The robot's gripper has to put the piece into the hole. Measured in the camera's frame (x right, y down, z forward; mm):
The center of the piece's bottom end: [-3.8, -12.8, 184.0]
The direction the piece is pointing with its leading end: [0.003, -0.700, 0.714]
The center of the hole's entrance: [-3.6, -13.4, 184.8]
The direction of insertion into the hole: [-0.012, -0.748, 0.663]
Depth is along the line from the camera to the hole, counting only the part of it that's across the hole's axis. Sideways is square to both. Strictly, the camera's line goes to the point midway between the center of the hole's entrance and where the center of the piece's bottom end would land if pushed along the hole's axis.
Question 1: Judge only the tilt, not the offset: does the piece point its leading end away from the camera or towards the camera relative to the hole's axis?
Away
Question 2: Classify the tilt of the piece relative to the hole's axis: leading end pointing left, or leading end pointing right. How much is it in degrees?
Right, 1°
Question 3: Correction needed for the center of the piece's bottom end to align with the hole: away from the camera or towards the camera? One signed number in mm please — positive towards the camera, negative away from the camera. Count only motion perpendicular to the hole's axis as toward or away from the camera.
-0.2
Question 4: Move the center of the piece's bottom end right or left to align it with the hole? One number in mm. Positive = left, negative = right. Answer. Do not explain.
-0.2
